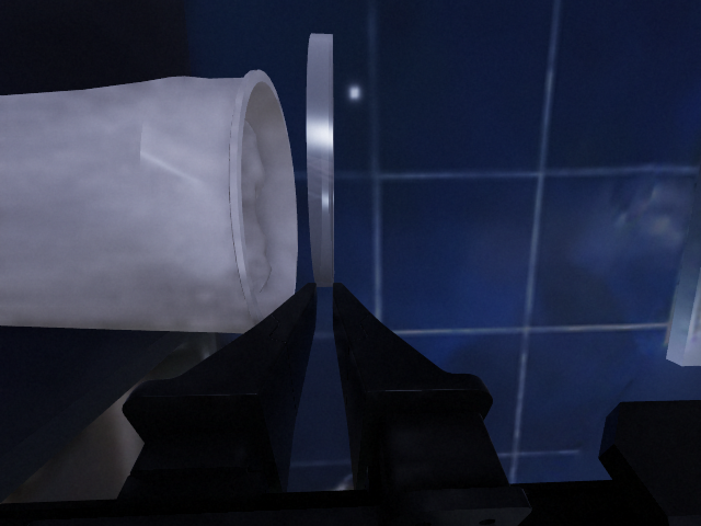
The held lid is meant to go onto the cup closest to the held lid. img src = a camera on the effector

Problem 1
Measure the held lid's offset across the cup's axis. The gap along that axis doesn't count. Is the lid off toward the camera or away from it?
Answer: away
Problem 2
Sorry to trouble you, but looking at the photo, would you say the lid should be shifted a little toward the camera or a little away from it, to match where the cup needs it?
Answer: toward
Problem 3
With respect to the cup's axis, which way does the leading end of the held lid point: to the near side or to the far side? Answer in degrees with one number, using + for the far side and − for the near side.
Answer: -1
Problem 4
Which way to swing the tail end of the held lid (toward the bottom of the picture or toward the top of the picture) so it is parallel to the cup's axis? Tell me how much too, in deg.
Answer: 1° up
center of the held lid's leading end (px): (317,174)
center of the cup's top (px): (279,214)
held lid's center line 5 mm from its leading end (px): (326,174)
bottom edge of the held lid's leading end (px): (318,282)
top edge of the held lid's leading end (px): (314,47)
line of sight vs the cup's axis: 79°
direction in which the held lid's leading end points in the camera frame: [-1.00, 0.00, -0.05]
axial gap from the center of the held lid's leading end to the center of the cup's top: 16.5 mm
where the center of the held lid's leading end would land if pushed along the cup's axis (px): (284,175)
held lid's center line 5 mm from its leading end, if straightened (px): (326,174)
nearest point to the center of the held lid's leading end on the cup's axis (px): (315,214)
